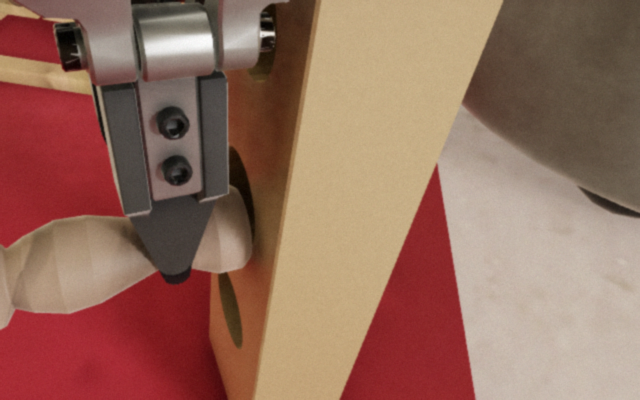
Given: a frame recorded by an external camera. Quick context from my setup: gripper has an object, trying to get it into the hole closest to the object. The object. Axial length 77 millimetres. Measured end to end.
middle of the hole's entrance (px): (238, 196)
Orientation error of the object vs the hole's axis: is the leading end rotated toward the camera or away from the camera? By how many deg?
toward, 1 degree
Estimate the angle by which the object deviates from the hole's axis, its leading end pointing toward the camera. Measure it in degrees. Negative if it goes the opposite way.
1
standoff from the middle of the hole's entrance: 1 mm
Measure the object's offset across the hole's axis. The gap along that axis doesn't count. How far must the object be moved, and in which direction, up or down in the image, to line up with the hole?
7 mm up
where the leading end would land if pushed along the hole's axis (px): (245, 222)
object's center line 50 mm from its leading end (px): (31, 262)
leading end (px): (241, 223)
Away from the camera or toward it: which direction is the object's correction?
Away from the camera.
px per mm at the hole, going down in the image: 3.7
